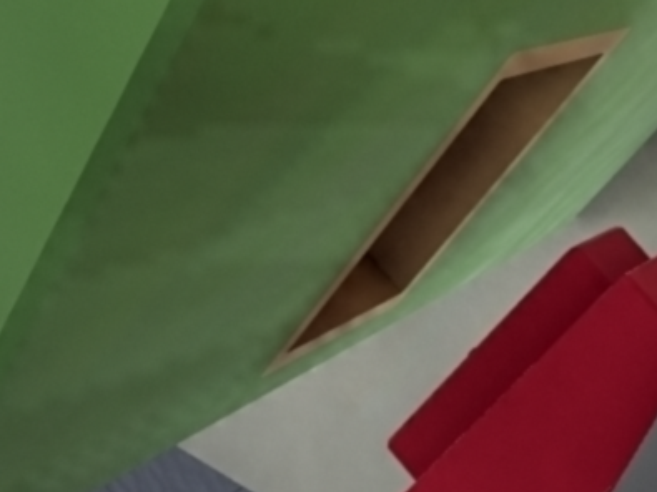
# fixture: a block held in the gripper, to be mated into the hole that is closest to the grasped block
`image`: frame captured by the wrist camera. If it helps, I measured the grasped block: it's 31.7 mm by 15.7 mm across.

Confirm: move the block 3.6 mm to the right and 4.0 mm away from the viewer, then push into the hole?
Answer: Not yet. Tilt the block's rear end 2° away from the viewer, pivoting on its leading end. Twist it 3° anticlockwise, as seen from its rear end. Then make that move, and guide it straight in.
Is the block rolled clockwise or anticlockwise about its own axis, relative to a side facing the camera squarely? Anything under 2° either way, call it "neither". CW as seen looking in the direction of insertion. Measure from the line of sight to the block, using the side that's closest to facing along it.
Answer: anticlockwise
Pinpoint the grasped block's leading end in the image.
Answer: [497, 336]
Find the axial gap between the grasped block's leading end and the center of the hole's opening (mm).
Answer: 11.4
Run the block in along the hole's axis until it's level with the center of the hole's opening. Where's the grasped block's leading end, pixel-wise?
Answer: [399, 227]
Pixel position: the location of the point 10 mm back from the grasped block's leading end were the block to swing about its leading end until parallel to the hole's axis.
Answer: [584, 433]
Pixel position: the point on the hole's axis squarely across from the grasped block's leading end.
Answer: [534, 309]
